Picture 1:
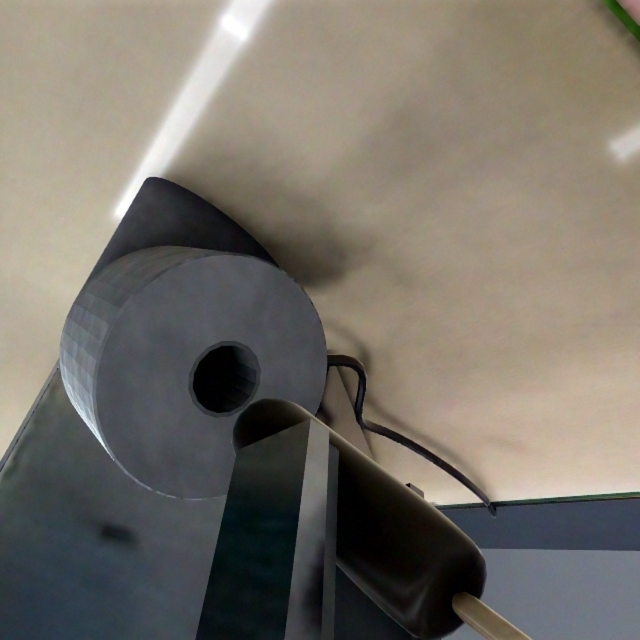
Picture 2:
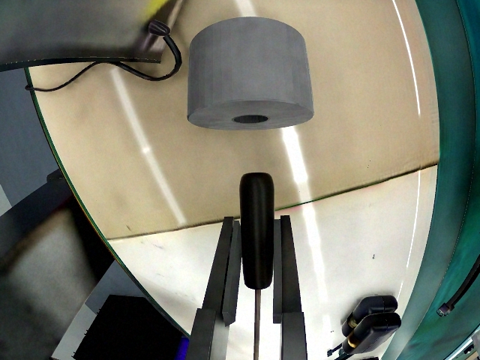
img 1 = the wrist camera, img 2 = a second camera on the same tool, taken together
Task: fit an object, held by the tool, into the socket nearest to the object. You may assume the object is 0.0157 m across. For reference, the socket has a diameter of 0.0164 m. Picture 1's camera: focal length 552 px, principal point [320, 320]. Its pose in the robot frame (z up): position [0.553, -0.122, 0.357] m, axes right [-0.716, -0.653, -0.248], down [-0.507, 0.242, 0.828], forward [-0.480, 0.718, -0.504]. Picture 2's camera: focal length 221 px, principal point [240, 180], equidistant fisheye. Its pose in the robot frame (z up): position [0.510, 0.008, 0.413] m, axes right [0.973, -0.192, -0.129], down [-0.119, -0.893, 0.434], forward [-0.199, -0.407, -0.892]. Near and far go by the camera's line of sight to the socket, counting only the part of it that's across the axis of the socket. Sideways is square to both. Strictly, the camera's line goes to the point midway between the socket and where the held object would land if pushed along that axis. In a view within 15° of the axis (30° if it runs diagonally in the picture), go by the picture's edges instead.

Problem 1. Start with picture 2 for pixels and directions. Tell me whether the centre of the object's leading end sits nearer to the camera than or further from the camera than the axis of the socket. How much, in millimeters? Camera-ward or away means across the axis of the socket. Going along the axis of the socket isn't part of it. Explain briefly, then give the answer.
Picture 2: leading end at [256, 173], socket at [251, 119]
Picture 1: leading end at [260, 427], socket at [225, 379]
Let g be the gap along the axis, d the offset away from picture 2's camera, and s the offset to the right in picture 2
s ≈ 1.5 mm
In picture 2 it looks 23.8 mm out along the axis: 0.97 g + 0.23 d = 23.8
In picture 1 it looks 5.0 mm across the axis (down is positive): -0.99 d - 0.14 s = 5.0
Solving: g = 25.8 mm, d = -5.3 mm
=> Nearer, 5.3 mm
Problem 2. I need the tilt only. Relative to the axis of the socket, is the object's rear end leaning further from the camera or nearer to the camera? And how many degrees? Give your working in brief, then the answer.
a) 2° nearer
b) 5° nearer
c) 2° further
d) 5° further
Leading end at [256, 173]
50 mm back along its center line: [258, 279]
If it were straight, that would be at [258, 275]
The difference has a component of 3.9 px nearer to the camera
At about 0.94 px/mm, that's 3.9 / 0.94 = 4.1 mm
Its rear end leans asin(4.1 / 50) = 5° that way, so its leading end points further from the camera
=> b
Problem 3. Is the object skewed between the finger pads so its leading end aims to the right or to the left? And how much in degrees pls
Right, 1°
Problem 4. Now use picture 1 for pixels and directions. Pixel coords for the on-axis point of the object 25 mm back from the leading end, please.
[327, 486]
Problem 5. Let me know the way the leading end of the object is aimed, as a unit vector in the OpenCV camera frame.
[-0.52, -0.22, 0.83]
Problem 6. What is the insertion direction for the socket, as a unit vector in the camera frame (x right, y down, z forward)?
[-0.57, -0.15, 0.81]
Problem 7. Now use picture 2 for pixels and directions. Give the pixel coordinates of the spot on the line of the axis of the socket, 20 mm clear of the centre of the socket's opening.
[252, 160]
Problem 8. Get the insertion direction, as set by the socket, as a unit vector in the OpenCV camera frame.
[-0.03, -1.00, -0.04]
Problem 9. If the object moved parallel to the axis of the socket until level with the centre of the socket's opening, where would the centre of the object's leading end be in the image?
[254, 116]
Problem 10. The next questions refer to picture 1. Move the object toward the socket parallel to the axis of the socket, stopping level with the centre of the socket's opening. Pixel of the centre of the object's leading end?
[207, 393]
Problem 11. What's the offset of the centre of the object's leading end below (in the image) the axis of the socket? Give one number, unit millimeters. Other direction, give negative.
5.1
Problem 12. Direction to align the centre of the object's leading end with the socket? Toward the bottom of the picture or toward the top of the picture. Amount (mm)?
Up, 5.1 mm
